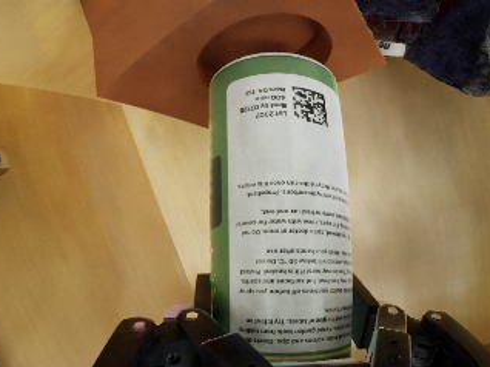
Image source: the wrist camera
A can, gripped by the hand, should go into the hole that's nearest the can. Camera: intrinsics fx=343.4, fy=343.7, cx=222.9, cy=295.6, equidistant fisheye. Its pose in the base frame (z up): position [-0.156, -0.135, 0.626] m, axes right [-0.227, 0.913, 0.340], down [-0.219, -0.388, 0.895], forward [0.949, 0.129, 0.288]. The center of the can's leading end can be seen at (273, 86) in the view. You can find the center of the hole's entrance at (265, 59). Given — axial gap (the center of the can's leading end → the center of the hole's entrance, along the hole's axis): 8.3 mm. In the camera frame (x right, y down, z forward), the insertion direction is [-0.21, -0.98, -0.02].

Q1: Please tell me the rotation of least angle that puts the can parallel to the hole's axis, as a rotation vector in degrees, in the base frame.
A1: [-11, -3, -3]
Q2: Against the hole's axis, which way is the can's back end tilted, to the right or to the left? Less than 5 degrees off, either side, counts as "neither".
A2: left
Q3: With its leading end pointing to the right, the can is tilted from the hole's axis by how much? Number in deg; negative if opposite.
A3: 11
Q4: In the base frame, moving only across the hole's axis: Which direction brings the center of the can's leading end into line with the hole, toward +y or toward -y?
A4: -y
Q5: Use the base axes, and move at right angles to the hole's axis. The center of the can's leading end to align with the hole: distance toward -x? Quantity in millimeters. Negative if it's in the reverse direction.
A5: 13
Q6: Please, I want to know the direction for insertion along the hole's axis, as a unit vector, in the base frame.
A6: [0.24, 0.19, -0.95]
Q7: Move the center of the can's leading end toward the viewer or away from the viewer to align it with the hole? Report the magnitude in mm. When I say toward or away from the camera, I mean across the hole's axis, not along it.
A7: 14 mm toward
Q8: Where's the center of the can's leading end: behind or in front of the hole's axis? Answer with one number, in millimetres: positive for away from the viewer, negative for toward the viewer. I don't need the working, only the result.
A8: 14
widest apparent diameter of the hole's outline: 139 px
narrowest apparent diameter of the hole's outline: 77 px
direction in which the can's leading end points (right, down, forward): [-0.01, -1.00, -0.04]
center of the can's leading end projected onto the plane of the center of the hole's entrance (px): (269, 74)
